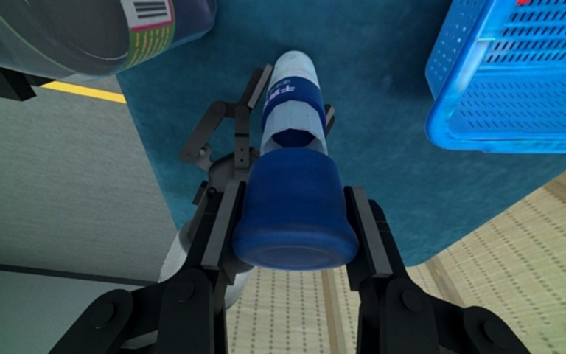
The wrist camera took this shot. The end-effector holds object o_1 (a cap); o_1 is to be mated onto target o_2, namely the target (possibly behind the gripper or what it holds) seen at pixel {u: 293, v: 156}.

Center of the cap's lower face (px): (293, 179)
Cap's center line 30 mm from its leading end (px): (293, 238)
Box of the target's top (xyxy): [259, 125, 327, 181]
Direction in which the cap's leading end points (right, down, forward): [0.04, -0.79, 0.61]
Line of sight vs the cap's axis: 53 deg
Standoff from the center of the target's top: 19.5 mm
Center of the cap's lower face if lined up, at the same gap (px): (292, 179)
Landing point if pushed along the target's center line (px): (294, 156)
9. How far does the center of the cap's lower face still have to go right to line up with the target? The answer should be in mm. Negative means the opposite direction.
-0.5
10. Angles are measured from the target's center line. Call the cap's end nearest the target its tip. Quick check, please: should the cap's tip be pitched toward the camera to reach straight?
No
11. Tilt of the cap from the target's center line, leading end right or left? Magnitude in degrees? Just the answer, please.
0 deg
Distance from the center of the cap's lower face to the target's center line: 0.5 mm
